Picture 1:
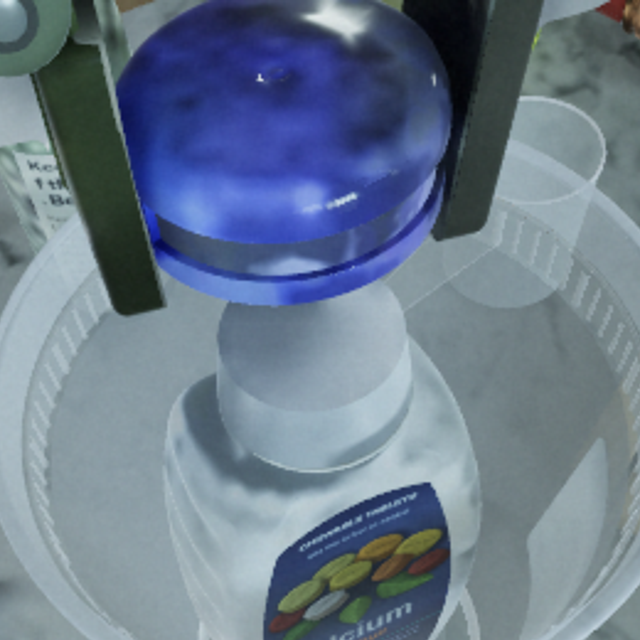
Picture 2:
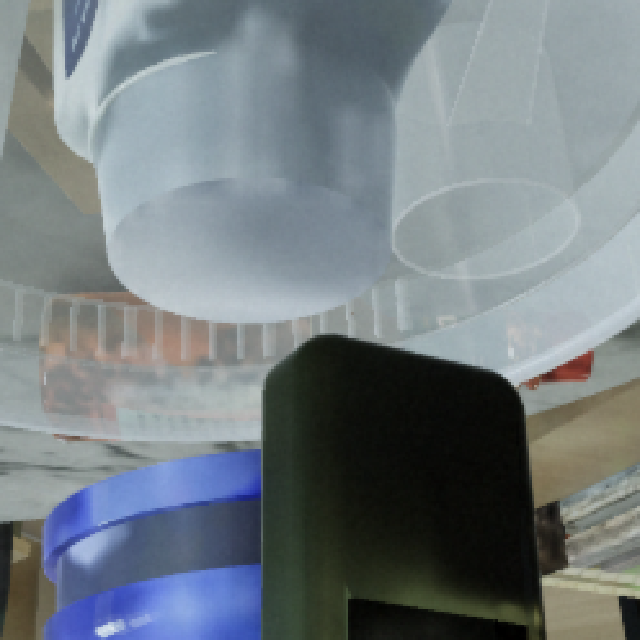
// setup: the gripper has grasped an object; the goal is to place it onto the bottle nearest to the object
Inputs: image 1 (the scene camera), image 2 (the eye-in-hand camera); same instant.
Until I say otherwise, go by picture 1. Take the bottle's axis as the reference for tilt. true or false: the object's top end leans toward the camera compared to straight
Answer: false

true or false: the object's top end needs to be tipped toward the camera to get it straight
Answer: true

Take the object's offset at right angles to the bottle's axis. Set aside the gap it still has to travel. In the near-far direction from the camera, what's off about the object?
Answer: It's too near the camera.

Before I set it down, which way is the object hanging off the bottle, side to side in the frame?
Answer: Left
